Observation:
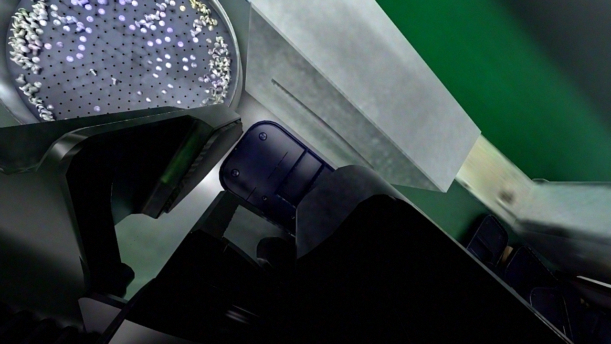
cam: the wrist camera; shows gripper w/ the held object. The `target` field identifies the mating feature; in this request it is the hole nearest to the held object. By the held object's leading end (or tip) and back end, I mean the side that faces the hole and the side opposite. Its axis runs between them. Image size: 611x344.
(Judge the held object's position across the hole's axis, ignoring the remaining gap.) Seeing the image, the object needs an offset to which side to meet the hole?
The left
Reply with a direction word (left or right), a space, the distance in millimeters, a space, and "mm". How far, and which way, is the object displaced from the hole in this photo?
right 2.1 mm
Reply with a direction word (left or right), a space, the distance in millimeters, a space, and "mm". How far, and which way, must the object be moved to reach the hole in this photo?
left 2.1 mm
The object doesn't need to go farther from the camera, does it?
No, it doesn't.
